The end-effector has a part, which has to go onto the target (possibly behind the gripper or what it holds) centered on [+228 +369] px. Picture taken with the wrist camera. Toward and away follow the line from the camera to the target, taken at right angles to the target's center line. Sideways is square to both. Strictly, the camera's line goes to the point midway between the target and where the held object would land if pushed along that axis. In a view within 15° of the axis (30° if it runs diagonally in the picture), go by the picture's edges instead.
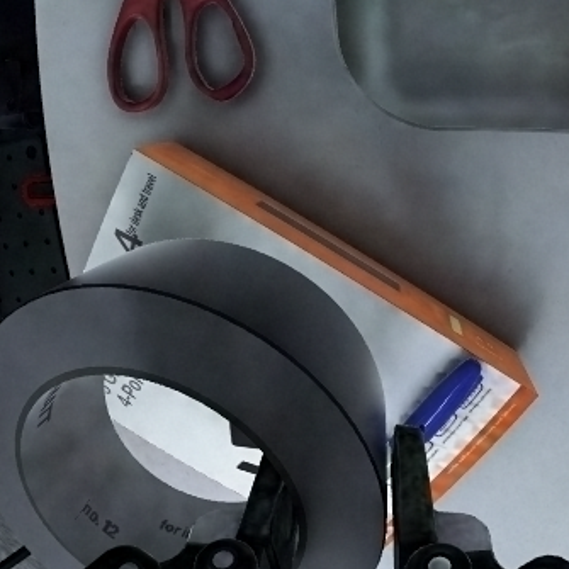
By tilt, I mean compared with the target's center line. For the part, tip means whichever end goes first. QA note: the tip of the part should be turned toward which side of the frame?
Left
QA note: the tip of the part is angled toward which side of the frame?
Right
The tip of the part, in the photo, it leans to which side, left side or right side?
right
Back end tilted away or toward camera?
toward
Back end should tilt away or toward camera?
away
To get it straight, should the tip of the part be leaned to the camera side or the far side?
Lean it 3° to the camera side.
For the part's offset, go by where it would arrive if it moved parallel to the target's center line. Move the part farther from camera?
Yes
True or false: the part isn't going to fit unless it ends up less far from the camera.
False
